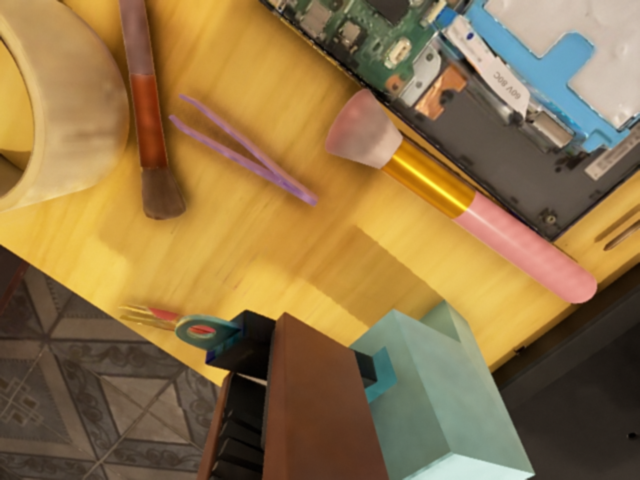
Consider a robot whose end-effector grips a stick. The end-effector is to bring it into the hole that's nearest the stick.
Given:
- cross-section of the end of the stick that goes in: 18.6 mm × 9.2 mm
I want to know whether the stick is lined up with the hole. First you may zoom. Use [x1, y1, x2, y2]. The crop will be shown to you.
[180, 220, 440, 480]
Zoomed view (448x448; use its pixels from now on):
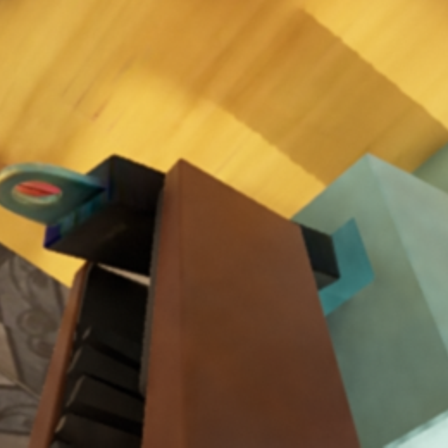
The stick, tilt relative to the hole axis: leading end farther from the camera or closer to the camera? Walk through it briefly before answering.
Leading end at (306, 275)
50 mm back along its center line: (99, 206)
If it were straight, that would be at (97, 202)
The difference has a component of 3.2 px closer to the camera
At about 2.35 px/mm, that's 3.2 / 2.35 = 1.4 mm
Its rear end leans asin(1.4 / 50) = 2° that way, so its leading end points farther from the camera
=> Farther
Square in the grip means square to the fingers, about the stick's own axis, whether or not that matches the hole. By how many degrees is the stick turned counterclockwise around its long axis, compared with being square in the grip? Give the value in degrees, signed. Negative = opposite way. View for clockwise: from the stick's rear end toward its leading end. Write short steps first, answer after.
Across its leading end, its midline runs from (303, 254) to (310, 297)
Square in the fingers, that would run from (300, 257) to (313, 295)
So it's rolled about 11° clockwise
=> -11
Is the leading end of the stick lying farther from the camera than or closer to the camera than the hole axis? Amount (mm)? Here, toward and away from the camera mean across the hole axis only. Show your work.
Leading end at (306, 275), hole at (323, 277)
Gap along the axis ≈ 0.4 mm
Pushed straight in, it lands at (308, 276)
Its miss has a component of 15.2 px farther from the camera
Scale that way ≈ 3.4 px/mm
Offset = 15.2 / 3.4 = 4.5 mm
=> 4.5 mm farther
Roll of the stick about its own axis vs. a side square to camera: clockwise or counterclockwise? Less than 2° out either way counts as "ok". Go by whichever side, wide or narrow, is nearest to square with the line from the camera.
Counterclockwise
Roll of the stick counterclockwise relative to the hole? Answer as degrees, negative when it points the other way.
-7
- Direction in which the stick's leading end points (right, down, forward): [0.75, 0.43, 0.50]
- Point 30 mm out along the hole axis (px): (207, 236)
